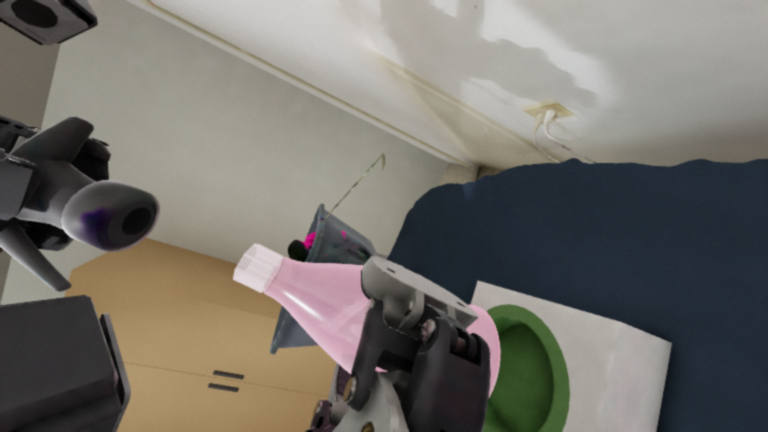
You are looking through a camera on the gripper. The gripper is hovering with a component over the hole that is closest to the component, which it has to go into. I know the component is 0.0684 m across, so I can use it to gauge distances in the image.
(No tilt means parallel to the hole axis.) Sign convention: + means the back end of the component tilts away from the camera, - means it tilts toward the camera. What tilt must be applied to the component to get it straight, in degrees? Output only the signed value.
-7.4

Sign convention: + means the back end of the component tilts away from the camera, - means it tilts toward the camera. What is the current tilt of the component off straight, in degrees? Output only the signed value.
+7.4

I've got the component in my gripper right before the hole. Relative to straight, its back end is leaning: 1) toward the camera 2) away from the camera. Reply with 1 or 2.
2

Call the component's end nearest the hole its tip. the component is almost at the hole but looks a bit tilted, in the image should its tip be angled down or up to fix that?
its tip should be angled up.

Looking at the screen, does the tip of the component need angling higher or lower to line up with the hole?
Higher

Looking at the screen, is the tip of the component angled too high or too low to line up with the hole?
Too low

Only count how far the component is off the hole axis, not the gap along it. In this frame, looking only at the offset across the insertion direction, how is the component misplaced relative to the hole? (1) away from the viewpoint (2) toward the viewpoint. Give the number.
1
